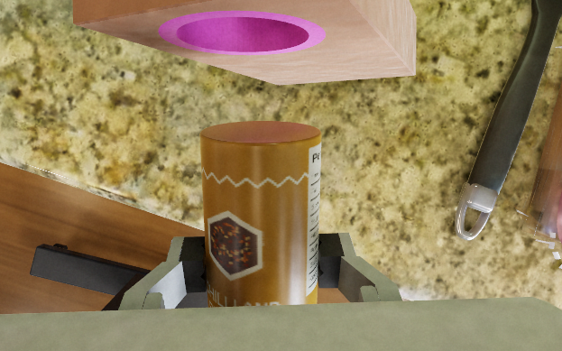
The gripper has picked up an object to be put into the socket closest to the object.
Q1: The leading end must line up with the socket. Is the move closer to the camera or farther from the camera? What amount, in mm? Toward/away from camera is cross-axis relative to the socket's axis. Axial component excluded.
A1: 1 mm farther
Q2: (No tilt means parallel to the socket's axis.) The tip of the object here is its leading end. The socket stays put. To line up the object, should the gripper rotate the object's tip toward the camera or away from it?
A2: Rotate the tip 12.6° away from the camera.
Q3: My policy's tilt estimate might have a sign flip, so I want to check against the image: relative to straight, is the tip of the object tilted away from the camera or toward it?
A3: The tip is tilted toward the camera.
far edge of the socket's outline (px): [244, 52]
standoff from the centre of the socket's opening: 37 mm
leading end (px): [261, 130]
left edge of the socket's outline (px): [177, 36]
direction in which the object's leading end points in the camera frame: [0.00, -0.97, -0.25]
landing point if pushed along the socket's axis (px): [260, 37]
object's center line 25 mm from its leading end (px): [261, 189]
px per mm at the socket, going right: 2.5
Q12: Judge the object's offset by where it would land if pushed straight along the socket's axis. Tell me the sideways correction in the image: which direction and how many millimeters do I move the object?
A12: Left, 7 mm
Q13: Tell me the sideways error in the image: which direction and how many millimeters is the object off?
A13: Right, 7 mm
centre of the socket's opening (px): [243, 37]
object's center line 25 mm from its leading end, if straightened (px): [261, 192]
